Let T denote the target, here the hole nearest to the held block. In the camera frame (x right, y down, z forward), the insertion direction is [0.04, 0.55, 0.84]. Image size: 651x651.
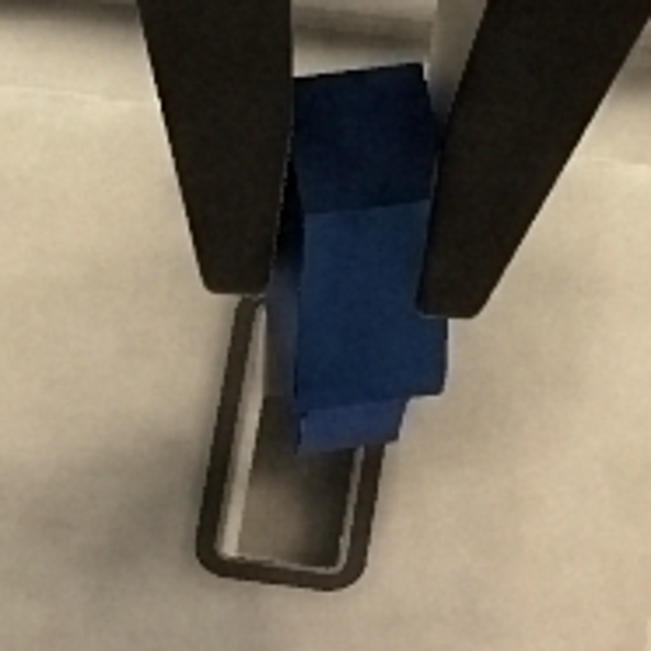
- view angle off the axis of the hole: 33°
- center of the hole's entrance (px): (300, 435)
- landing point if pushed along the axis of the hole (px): (317, 406)
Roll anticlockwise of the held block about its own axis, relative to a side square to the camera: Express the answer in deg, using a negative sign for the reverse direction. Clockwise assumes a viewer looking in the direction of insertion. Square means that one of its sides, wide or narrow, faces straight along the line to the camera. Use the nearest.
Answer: +22
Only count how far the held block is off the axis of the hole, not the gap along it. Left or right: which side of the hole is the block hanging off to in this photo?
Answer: right
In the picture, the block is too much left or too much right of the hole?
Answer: Too much right
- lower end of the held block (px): (320, 322)
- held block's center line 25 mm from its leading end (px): (362, 142)
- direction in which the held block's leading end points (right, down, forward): [-0.04, 0.43, 0.90]
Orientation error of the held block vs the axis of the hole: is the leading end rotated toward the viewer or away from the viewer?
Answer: away
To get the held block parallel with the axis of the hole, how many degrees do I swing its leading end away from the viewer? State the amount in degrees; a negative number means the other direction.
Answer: -7
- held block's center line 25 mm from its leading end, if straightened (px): (328, 97)
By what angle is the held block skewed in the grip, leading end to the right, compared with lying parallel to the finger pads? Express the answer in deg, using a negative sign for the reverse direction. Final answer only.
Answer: 0
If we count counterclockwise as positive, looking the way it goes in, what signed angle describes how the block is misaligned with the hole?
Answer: 19°
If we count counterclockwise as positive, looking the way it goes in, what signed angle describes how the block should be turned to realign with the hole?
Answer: -19°
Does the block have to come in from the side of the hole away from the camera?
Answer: Yes
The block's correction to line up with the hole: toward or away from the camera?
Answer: Toward
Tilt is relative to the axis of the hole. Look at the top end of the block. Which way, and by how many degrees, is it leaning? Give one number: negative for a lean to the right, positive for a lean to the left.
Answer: -5°
